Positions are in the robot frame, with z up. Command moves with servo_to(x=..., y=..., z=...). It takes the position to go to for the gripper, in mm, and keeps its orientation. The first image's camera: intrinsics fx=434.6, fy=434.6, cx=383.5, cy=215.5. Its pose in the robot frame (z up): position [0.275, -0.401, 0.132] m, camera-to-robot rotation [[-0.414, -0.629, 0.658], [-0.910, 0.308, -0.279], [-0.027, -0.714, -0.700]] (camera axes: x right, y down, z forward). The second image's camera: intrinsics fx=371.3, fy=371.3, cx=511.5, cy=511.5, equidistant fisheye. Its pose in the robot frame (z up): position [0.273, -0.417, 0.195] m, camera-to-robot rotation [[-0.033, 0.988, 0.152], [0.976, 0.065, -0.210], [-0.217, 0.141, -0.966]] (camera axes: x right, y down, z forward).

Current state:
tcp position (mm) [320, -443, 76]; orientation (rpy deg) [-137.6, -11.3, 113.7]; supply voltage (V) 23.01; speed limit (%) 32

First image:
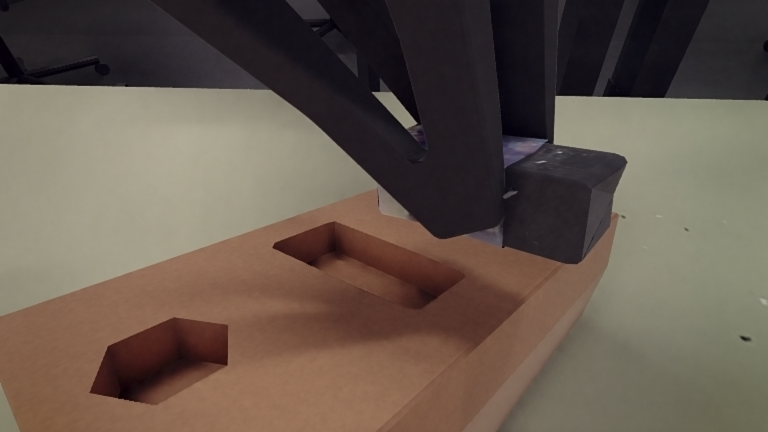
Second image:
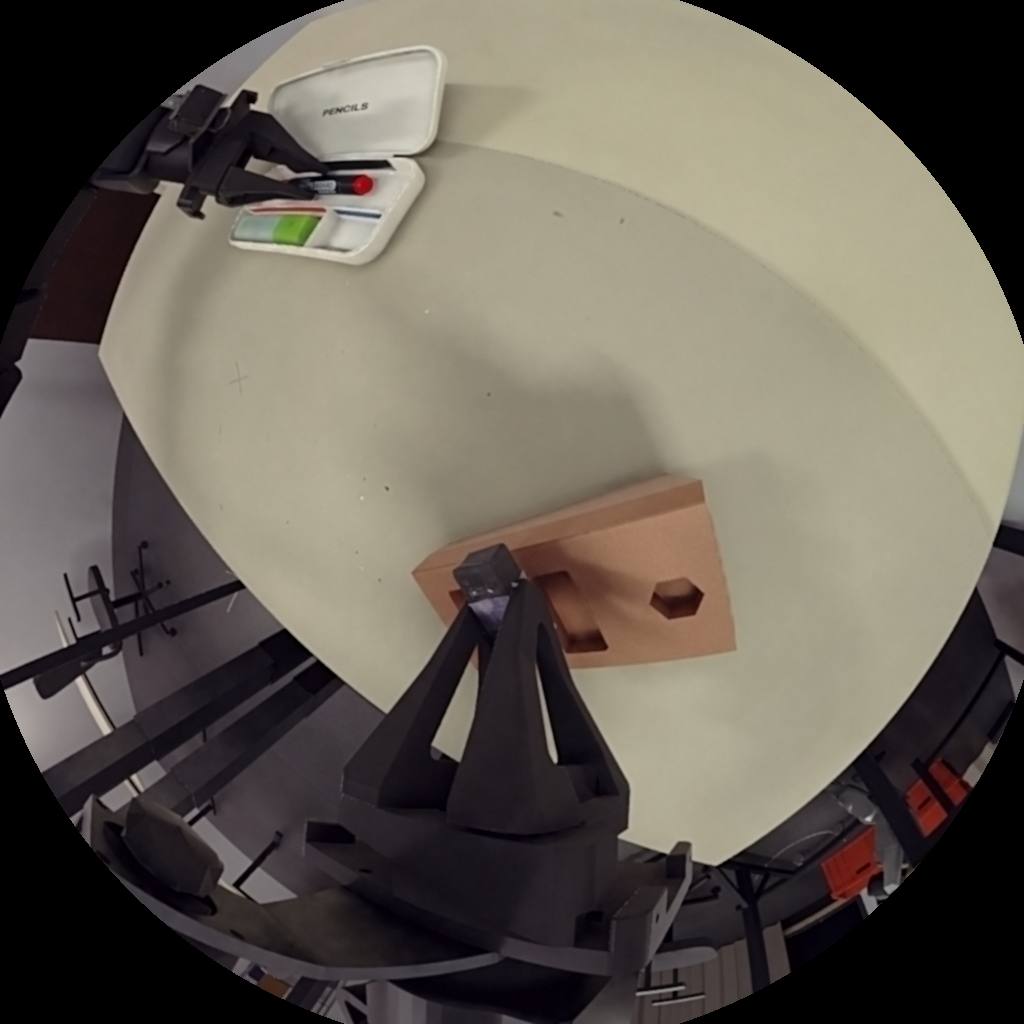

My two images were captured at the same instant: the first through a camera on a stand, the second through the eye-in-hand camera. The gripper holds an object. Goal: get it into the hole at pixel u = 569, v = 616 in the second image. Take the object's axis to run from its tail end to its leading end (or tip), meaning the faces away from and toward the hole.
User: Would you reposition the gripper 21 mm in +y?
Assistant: servo_to(x=320, y=-422, z=76)
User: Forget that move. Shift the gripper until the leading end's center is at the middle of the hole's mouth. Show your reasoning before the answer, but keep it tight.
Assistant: Now at [320, -443, 76]
Move by [15, 20, -17]
x: 320 + 15 = 335
y: -443 + 20 = -423
z: 76 - 17 = 59
So: servo_to(x=335, y=-423, z=59)
